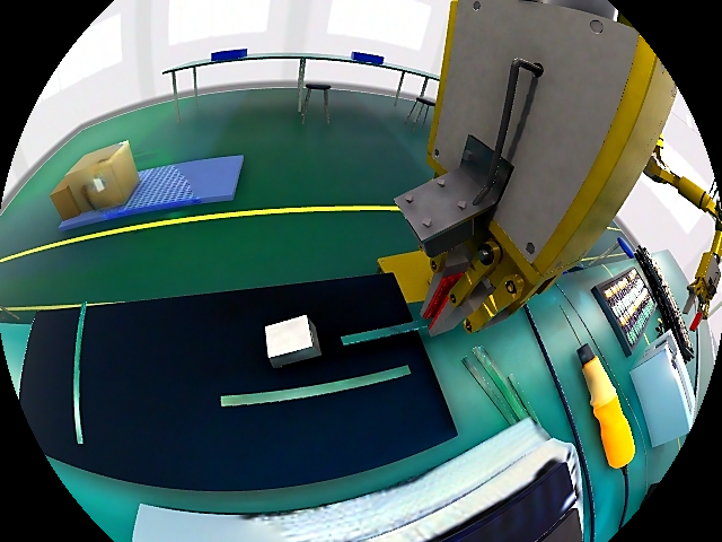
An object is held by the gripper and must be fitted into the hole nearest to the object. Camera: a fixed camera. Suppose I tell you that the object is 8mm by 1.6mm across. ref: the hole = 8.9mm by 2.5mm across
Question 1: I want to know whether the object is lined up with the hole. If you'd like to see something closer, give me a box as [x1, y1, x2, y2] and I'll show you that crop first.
[280, 290, 400, 410]
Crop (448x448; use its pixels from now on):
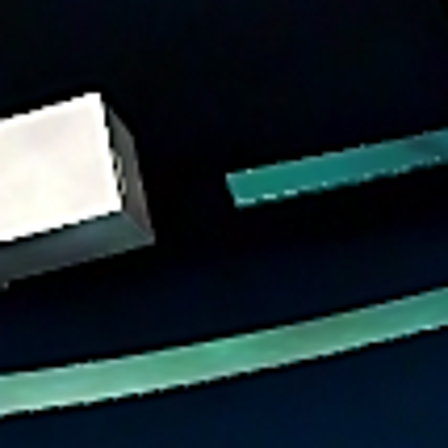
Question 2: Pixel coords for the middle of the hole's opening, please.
(119, 172)
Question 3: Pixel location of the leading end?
(231, 191)
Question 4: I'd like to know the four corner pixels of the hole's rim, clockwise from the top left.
(113, 149), (117, 154), (126, 196), (122, 191)
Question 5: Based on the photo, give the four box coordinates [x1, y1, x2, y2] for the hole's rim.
[113, 149, 126, 196]
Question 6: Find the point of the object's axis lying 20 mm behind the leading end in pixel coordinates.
(327, 172)
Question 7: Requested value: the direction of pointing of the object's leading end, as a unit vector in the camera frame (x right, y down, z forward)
[-0.93, 0.10, -0.35]
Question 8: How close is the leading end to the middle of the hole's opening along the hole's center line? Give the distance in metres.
0.0188 m
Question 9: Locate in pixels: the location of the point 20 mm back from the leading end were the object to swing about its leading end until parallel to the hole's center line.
(330, 160)
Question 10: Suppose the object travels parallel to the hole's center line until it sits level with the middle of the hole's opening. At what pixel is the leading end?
(139, 217)
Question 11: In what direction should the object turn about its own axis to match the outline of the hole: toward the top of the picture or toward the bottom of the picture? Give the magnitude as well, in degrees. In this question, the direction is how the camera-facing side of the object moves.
Hard to tell from this view: probably between 5.0° down and 52.0° down. A closer look or another angle would help.
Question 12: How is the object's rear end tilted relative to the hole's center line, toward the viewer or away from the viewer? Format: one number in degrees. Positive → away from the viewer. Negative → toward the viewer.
19.7
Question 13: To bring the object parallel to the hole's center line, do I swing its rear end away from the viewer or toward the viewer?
toward
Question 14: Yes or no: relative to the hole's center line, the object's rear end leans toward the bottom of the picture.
yes
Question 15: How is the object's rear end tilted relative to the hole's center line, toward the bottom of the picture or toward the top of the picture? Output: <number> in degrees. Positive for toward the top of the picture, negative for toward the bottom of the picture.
-6.3
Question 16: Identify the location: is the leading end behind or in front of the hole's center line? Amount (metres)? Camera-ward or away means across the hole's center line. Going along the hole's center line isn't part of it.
Hard to tell from this view: somewhere between 0.0070 m in front and 0.0090 m behind. A closer look or another angle would help.
